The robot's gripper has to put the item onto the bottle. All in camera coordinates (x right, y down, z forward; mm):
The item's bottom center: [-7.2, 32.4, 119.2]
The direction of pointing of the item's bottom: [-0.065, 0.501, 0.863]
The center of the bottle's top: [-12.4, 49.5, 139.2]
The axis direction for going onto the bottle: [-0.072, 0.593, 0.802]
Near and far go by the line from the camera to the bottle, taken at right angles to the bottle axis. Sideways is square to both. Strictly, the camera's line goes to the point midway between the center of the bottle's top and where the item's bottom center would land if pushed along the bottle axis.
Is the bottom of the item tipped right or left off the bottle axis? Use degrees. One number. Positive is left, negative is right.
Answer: 0

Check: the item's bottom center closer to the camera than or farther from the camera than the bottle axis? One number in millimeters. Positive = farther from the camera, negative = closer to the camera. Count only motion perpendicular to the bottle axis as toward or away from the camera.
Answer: 1.8

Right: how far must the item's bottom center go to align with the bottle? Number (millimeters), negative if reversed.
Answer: -3.3

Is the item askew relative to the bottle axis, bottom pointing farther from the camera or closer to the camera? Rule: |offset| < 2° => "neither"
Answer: Farther
